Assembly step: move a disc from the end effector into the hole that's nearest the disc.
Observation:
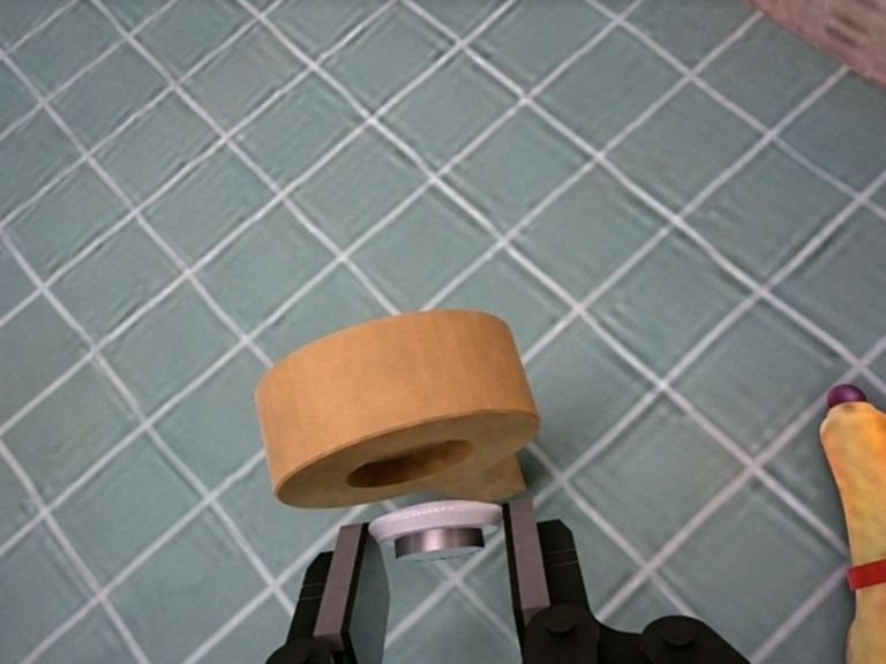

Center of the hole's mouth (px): x=411, y=465
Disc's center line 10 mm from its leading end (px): x=440, y=551
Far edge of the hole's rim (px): x=415, y=479
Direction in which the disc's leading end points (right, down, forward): [-0.12, -0.92, 0.36]
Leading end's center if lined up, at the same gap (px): x=425, y=516
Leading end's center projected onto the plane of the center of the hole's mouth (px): x=420, y=450
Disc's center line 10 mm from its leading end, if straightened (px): x=447, y=549
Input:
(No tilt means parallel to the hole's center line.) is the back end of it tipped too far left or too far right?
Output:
left
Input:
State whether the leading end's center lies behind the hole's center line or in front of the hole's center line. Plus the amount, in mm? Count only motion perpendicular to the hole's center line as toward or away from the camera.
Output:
In front, 10.8 mm
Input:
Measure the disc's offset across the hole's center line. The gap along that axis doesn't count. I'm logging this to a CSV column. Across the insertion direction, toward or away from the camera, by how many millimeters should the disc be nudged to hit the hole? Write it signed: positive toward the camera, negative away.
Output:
-10.8
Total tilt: 9°
